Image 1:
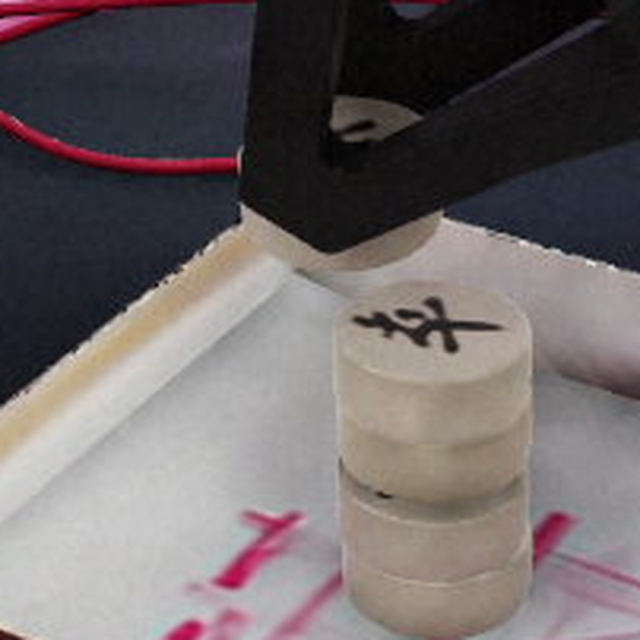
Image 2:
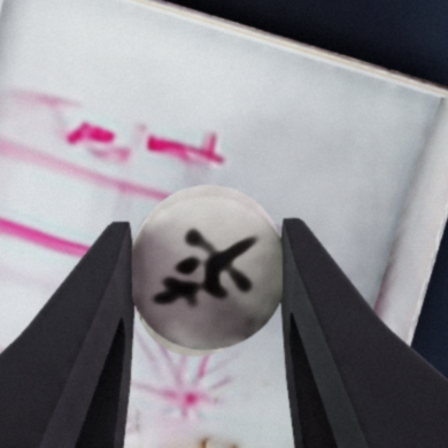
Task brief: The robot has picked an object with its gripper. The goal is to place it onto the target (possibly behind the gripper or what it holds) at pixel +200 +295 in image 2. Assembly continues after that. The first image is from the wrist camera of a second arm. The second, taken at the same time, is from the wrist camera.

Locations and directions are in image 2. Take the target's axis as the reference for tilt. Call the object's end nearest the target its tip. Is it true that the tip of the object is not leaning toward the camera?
Yes
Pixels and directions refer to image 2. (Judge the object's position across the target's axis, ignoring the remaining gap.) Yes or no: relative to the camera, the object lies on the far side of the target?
No
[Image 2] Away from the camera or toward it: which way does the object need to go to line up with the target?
away
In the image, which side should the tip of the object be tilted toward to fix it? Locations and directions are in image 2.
Left
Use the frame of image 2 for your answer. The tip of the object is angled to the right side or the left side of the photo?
It is angled to the right side.
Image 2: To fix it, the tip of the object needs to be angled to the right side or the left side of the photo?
It needs to be angled to the left side.
